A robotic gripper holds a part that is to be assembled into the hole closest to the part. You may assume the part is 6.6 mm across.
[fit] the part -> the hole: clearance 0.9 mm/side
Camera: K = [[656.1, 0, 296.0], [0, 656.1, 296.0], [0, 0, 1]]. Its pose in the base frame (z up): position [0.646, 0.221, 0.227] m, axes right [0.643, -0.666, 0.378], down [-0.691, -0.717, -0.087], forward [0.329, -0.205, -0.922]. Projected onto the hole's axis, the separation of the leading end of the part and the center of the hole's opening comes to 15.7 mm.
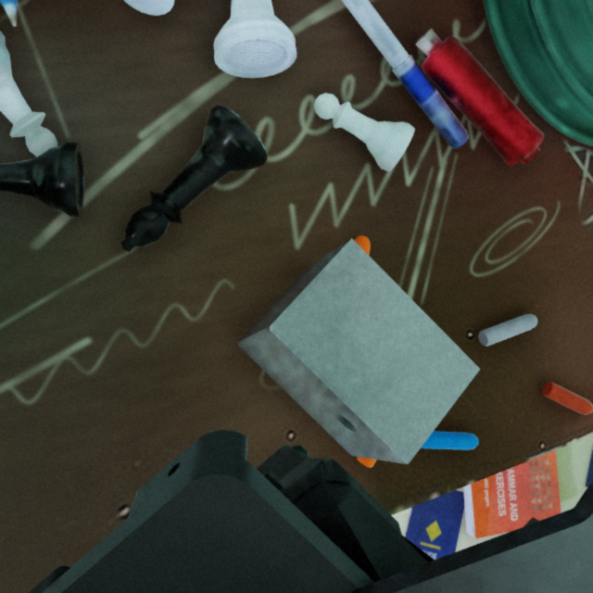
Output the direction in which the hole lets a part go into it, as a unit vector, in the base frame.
[1.00, 0.00, 0.00]

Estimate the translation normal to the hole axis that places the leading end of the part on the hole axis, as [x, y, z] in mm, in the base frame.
[0.0, -6.1, -2.1]

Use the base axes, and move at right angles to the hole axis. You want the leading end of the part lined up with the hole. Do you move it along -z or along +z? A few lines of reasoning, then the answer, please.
Move right ≈ 4.8 mm, along [0.00, -0.92, 0.39]
Move to the far side ≈ 4.3 mm, along [0.00, -0.39, -0.92]
z: 4.8 × 0.39 + 4.3 × -0.92 = -2.1 mm
=> -z

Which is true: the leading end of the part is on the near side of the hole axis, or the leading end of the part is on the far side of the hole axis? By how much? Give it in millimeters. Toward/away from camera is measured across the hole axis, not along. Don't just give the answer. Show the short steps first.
Leading end at (303, 448), hole at (345, 422)
Gap along the axis ≈ 15.7 mm
Pushed straight in, it lands at (336, 410)
Its miss has a component of 3.3 px to the near side
Scale that way ≈ 0.77 px/mm
Offset = 3.3 / 0.77 = 4.3 mm
=> 4.3 mm to the near side

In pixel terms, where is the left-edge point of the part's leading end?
(296, 442)

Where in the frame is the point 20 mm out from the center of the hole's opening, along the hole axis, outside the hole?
(305, 472)

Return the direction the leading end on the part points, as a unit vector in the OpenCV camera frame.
[0.67, -0.71, 0.23]
